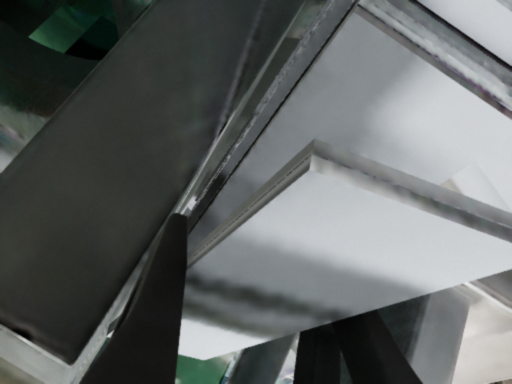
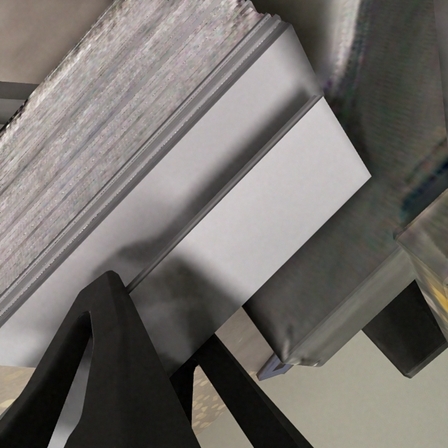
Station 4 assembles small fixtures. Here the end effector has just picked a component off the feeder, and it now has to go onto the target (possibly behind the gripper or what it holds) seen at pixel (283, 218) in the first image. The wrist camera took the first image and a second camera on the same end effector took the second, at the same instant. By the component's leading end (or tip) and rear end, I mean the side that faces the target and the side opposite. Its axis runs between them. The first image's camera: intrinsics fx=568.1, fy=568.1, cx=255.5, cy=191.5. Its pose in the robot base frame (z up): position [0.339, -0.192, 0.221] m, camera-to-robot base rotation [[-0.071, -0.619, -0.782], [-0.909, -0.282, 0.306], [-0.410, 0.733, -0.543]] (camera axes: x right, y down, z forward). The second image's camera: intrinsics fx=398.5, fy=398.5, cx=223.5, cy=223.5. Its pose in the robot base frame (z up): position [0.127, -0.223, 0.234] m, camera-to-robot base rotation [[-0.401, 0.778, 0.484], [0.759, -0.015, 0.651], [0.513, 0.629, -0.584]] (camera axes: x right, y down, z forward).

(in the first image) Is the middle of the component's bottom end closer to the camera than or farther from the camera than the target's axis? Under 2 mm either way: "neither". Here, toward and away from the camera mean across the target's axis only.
closer
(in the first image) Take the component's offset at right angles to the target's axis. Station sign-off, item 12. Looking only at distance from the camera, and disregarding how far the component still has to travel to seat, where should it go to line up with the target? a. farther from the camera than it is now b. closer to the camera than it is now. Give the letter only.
a
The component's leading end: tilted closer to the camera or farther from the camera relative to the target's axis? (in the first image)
closer
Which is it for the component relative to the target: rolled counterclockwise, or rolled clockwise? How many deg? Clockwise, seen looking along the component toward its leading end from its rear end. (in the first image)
3 degrees clockwise
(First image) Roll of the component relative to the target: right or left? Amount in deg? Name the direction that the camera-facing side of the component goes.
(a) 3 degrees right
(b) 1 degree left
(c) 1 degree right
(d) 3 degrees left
a
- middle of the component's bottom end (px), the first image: (232, 297)
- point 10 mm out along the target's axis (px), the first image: (269, 248)
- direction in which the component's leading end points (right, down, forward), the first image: [0.17, -0.89, 0.43]
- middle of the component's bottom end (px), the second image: (170, 308)
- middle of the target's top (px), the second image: (135, 243)
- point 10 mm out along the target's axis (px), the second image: (147, 262)
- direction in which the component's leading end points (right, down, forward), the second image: [-0.40, -0.45, 0.80]
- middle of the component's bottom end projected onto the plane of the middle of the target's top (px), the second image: (137, 250)
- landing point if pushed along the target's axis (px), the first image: (277, 210)
